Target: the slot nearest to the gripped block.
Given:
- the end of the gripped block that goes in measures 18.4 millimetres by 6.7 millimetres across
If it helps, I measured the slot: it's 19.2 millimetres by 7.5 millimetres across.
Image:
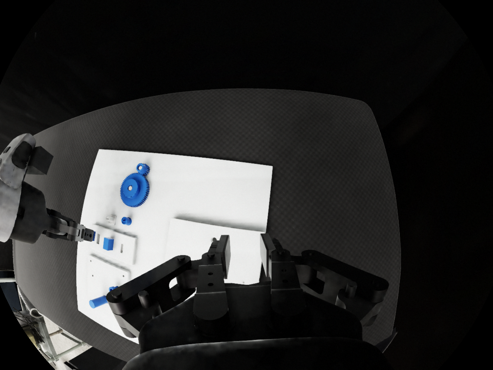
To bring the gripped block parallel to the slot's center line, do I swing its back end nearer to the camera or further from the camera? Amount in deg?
Unclear from this view: probably between 29 deg nearer and 10 deg further. I'd look again from closer, or from another side.

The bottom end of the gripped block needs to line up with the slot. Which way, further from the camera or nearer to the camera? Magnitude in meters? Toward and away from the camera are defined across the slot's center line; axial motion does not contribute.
Can't tell exactly from this view: somewhere between 0.0110 m nearer and 0.0020 m further. I'd look again from closer, or from another side.

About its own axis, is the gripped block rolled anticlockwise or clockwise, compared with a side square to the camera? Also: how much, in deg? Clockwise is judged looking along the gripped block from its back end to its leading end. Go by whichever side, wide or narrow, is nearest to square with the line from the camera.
Unclear from this view: probably between 21 deg clockwise and 18 deg anticlockwise. A closer look or another angle would help.

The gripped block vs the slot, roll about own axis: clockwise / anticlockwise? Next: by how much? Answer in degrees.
Can't tell exactly from this view: somewhere between 11 deg clockwise and 27 deg anticlockwise. I'd look again from closer, or from another side.

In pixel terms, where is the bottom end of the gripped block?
(93, 235)

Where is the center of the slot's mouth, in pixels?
(98, 238)

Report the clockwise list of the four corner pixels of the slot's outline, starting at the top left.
(97, 233), (99, 234), (98, 244), (96, 243)

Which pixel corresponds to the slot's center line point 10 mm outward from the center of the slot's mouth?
(94, 238)

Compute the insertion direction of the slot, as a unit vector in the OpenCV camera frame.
[-0.02, 0.26, 0.97]

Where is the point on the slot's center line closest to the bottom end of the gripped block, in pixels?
(94, 238)

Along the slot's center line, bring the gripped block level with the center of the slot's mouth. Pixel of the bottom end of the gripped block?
(97, 235)
